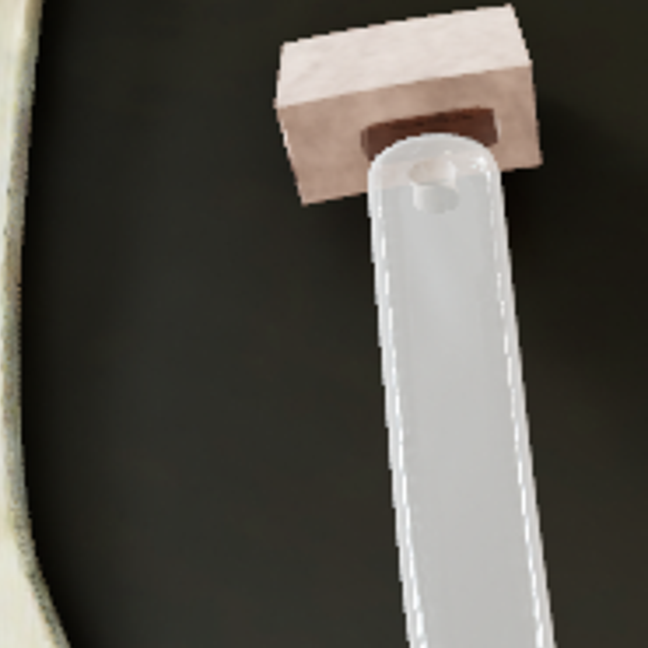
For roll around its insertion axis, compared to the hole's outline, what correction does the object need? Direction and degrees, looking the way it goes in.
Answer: Counterclockwise 3°
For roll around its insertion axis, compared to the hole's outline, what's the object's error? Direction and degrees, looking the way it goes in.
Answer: Clockwise 3°
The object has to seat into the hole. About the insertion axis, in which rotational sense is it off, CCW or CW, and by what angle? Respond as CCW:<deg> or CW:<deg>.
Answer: CW:3
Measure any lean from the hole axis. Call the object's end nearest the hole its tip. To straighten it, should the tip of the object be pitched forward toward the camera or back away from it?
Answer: The tip should be pitched back away from the camera.
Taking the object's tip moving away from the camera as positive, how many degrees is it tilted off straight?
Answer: -11°
